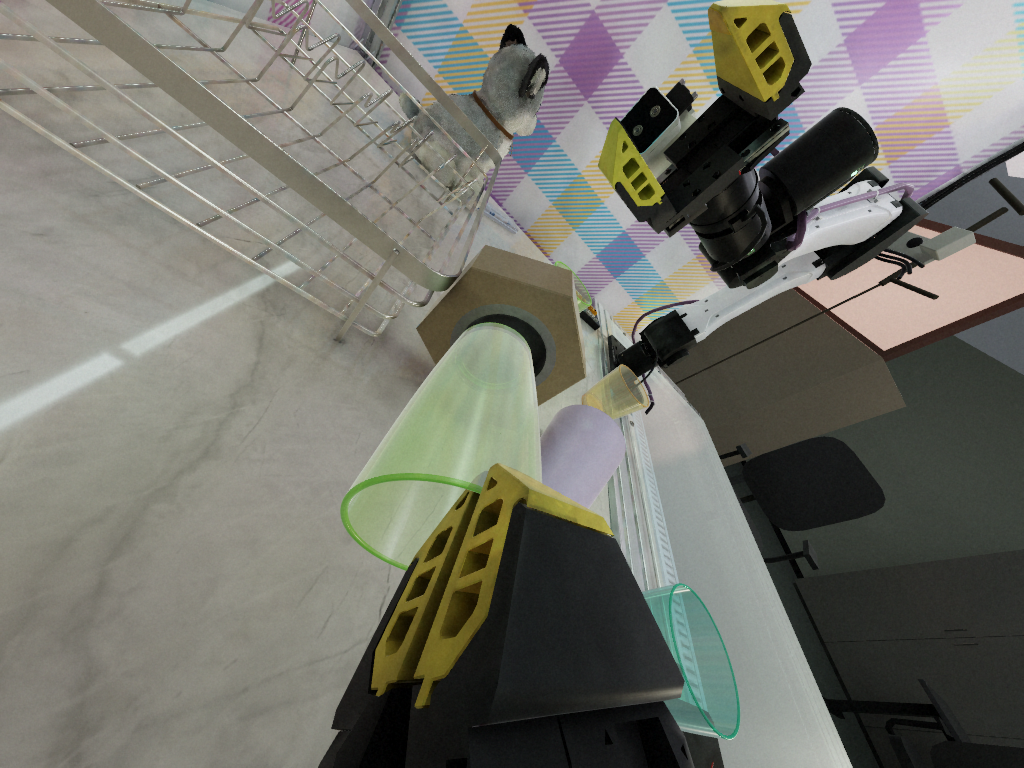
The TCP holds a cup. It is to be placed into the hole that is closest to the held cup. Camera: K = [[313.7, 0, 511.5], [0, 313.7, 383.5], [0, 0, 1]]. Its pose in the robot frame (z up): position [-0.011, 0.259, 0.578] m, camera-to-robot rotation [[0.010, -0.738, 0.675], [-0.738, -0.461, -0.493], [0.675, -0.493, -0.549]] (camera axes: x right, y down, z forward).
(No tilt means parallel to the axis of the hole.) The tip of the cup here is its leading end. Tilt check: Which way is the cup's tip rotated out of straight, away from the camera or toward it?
The tip is rotated 3.5° away from the camera.

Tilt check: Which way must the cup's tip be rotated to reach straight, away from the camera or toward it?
The tip must be rotated 3.5° toward the camera.

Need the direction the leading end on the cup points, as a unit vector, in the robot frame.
[0.98, -0.19, -0.06]

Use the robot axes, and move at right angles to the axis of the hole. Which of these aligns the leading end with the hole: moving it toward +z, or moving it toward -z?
+z

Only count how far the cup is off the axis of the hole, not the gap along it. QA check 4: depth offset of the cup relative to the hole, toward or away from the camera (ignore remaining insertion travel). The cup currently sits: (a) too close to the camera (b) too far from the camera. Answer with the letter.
b
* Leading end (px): (493, 356)
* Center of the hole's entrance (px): (502, 353)
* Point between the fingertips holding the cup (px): (501, 471)
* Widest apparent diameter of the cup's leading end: 77 px
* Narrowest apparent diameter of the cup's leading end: 64 px
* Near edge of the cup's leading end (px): (502, 323)
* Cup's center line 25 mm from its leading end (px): (488, 375)
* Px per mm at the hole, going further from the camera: 1.1
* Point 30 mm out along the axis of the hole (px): (495, 378)
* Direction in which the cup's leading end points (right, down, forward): [0.11, -0.61, 0.79]
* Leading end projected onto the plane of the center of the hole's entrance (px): (493, 355)
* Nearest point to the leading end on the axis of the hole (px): (502, 354)
